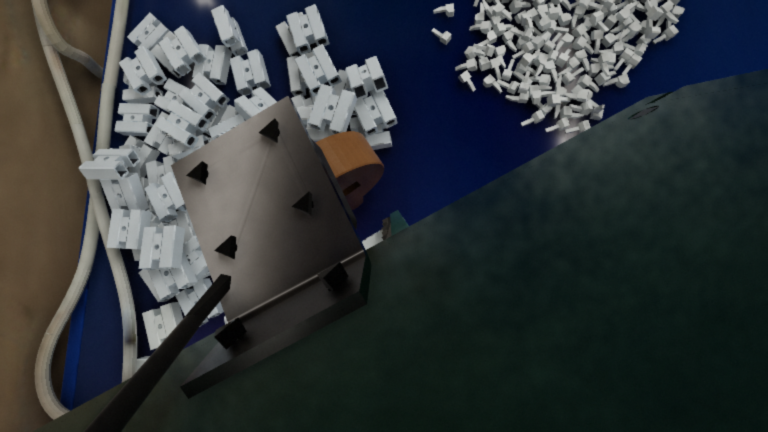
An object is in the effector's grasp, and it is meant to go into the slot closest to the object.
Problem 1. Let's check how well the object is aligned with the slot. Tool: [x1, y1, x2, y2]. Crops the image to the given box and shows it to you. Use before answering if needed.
[300, 160, 420, 280]
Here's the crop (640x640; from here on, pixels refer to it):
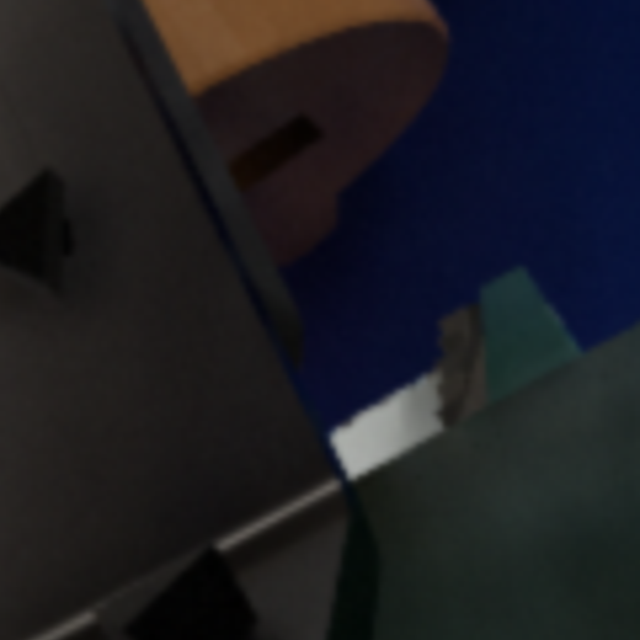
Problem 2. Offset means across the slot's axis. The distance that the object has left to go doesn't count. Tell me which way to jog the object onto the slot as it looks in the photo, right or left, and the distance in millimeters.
Left, 2.2 millimeters
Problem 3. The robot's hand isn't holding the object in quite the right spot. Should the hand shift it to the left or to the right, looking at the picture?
It should shift it to the left.
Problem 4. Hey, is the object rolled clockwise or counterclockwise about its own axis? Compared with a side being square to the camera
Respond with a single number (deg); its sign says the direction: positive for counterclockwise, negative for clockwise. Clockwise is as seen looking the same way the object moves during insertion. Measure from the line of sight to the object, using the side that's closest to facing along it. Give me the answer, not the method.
9.5
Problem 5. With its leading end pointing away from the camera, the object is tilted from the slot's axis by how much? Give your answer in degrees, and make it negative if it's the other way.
7.1
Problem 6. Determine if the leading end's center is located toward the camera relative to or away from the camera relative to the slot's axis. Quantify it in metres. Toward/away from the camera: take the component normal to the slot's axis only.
Away, 0.0052 m
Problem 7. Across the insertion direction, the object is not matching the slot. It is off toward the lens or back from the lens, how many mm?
Back from the lens, 5.2 mm.
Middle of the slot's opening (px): [208, 196]
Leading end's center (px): [381, 414]
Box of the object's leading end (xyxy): [265, 346, 494, 479]
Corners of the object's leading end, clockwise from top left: [265, 466], [473, 346], [494, 364], [294, 479]
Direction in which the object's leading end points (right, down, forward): [-0.45, -0.84, 0.31]
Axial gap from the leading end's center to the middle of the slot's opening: 0.0226 m
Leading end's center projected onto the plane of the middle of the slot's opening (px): [240, 197]
